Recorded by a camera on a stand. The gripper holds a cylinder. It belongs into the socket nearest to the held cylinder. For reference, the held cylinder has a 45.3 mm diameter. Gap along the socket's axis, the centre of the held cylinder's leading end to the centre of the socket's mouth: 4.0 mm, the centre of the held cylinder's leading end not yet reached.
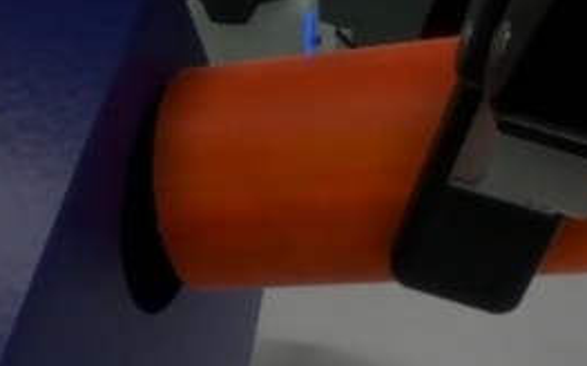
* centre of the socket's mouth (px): (171, 193)
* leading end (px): (197, 176)
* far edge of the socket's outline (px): (207, 195)
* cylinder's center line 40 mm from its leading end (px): (389, 160)
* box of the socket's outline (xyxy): [120, 80, 208, 314]
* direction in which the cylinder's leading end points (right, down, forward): [-0.97, 0.11, 0.20]
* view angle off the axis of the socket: 69°
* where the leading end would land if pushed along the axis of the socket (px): (179, 175)
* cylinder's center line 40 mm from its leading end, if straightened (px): (391, 192)
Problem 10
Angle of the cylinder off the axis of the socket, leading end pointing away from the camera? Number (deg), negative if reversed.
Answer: 2
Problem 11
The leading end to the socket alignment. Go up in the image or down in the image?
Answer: down
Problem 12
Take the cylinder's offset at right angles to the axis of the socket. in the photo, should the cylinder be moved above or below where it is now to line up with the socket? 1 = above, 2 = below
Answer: 2
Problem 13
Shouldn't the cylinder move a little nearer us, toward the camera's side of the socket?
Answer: Yes
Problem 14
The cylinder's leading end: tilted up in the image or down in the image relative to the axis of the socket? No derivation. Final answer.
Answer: down
